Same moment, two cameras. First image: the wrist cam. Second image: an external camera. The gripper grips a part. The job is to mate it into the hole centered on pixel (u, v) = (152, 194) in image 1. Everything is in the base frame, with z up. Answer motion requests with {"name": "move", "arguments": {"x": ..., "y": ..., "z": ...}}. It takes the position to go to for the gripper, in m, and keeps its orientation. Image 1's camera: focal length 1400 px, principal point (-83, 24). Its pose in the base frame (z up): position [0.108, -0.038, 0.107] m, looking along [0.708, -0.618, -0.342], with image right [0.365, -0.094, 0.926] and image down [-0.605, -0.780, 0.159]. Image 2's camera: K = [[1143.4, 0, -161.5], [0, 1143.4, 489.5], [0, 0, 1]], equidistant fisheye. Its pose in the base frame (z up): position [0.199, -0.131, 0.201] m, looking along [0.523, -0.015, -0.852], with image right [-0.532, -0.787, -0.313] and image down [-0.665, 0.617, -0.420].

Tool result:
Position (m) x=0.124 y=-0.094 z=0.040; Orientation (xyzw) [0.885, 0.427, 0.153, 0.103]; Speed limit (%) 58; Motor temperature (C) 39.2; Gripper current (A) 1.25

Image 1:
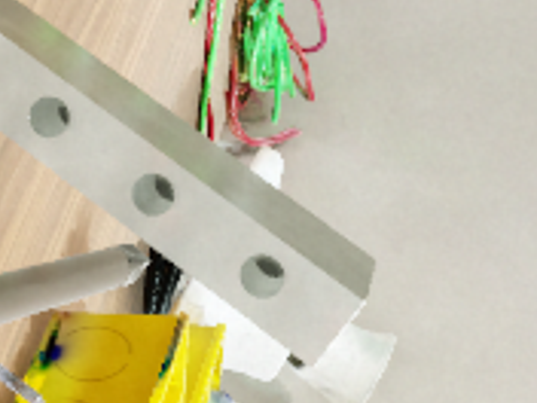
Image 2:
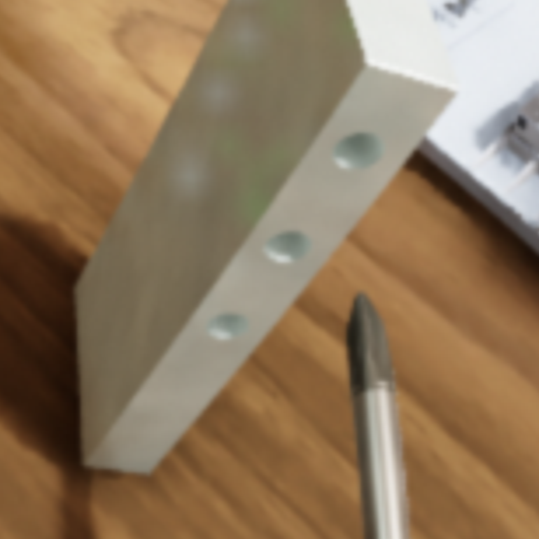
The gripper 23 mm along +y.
{"name": "move", "arguments": {"x": 0.124, "y": -0.071, "z": 0.040}}

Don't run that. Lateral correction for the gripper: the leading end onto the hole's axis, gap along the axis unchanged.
{"name": "move", "arguments": {"x": 0.129, "y": -0.087, "z": 0.038}}
